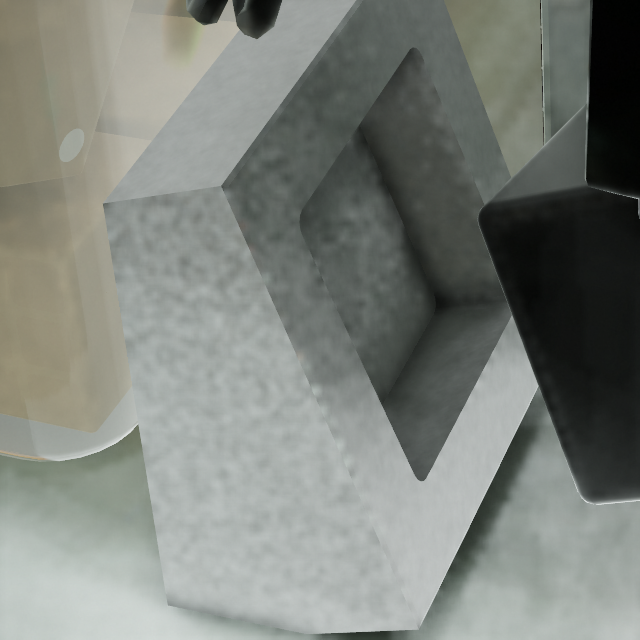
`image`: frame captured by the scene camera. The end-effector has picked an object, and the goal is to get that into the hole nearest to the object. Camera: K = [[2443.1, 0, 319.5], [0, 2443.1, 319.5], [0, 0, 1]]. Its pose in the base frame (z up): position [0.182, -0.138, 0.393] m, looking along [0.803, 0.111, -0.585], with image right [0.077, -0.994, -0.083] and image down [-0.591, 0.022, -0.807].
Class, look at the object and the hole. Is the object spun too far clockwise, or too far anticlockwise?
clockwise
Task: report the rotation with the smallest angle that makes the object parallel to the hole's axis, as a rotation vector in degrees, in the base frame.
[3, -1, 1]
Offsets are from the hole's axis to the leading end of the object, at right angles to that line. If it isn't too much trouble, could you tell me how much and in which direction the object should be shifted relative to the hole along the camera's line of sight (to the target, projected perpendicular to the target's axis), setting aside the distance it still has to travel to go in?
9 mm toward the camera
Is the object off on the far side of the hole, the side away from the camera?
Yes
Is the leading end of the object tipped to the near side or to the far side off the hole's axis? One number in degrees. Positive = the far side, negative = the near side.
2.6
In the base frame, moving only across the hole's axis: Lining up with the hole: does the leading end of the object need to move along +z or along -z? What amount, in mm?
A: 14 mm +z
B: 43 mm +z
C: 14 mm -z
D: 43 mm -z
A
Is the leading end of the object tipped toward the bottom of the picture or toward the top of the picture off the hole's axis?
Down
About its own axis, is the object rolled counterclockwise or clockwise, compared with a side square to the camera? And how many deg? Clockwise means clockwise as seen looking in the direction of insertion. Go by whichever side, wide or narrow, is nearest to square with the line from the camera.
Counterclockwise, 20.7°
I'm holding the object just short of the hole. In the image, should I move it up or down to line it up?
up
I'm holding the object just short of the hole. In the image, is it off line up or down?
down
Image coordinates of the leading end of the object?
(585, 293)
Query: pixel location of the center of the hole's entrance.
(418, 260)
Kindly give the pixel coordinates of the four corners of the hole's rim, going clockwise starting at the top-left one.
(419, 34), (521, 296), (416, 496), (296, 218)
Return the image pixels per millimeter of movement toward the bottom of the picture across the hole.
4.5
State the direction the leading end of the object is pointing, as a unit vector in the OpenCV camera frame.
[-0.84, 0.13, 0.53]
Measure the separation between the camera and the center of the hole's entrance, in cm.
54.9 cm
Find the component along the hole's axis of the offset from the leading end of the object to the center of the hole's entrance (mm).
36 mm
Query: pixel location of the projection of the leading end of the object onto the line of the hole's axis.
(563, 242)
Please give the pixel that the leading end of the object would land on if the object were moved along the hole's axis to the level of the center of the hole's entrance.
(442, 309)
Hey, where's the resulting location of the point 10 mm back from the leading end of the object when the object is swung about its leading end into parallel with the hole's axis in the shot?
(627, 288)
